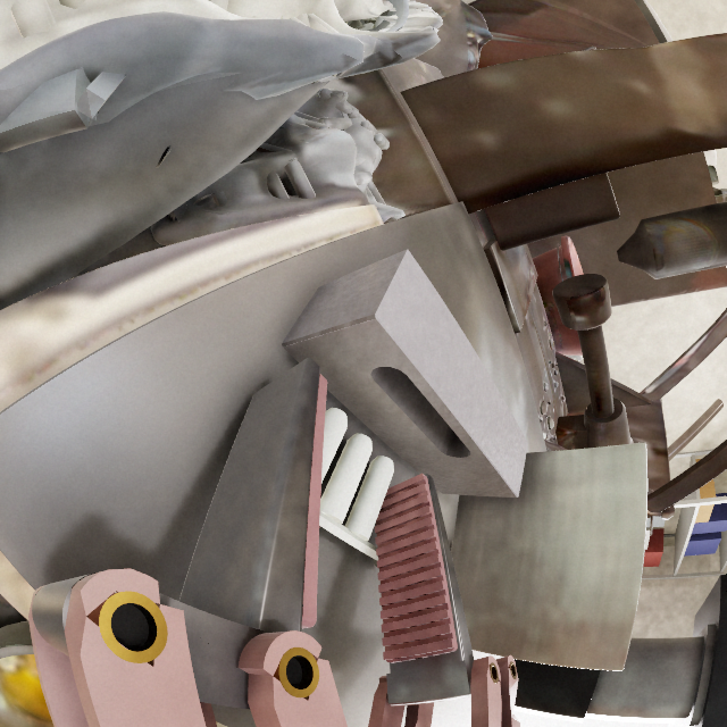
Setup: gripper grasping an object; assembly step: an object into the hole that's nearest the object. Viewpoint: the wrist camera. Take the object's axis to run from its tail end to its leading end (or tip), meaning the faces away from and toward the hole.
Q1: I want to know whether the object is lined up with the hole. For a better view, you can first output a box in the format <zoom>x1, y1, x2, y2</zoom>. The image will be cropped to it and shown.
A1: <zoom>160, 230, 560, 630</zoom>
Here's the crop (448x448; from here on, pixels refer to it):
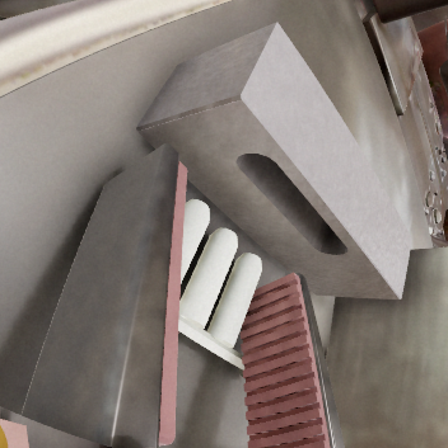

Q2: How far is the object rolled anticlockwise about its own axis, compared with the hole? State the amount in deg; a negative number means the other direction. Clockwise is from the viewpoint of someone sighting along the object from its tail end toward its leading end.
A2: 0.4

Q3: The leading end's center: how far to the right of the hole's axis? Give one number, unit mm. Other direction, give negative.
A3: -20.8

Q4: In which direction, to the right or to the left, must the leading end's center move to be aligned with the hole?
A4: Right

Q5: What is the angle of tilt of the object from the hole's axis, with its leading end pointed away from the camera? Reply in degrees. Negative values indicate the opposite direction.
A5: 5.6

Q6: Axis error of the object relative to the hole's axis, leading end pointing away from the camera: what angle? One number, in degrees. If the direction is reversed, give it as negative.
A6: 5.6

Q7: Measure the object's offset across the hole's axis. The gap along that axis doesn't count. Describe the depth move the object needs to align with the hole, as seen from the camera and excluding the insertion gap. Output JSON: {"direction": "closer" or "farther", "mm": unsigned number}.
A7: {"direction": "closer", "mm": 6.0}

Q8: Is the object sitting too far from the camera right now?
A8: Yes

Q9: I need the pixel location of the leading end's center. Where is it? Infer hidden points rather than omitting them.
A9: (213, 220)

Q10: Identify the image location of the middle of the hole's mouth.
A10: (298, 212)

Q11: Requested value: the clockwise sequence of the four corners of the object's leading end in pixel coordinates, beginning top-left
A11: (149, 167), (167, 162), (267, 263), (248, 264)

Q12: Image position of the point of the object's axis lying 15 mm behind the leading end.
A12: (192, 266)

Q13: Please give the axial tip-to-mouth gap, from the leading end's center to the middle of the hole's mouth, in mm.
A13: 8.7

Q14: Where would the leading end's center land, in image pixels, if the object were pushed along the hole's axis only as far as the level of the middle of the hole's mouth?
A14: (224, 194)

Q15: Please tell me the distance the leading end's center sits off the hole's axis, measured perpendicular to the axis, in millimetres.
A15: 21.7
